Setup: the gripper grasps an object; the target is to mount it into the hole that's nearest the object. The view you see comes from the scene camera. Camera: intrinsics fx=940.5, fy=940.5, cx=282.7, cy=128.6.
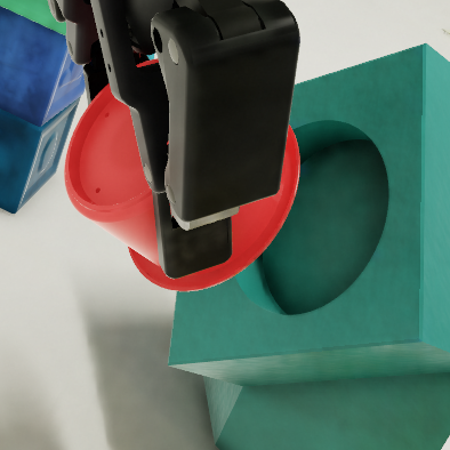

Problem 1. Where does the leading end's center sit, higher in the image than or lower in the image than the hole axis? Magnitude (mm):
lower, 7.4 mm

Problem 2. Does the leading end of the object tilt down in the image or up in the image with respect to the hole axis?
down

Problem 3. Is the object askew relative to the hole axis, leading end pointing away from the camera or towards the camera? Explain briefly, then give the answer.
If it were straight, the object would be seen about 49° from end-on
It's seen about 46° from end-on
Its back end leans 49 - 46 = 3° towards the camera, so its leading end points away from the camera
Answer: away

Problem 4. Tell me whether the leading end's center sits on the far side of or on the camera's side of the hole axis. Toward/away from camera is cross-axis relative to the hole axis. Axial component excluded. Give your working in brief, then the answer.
Leading end at (213, 194), hole at (304, 214)
Gap along the axis ≈ 41.8 mm
Pushed straight in, it lands at (291, 230)
Its miss has a component of 4.2 px away from the camera
Scale that way ≈ 1.98 px/mm
Offset = 4.2 / 1.98 = 2.1 mm
Answer: far side
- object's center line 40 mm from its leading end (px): (137, 138)
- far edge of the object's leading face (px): (153, 163)
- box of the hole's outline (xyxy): [229, 120, 389, 314]
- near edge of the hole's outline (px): (376, 248)
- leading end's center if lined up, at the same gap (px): (226, 176)
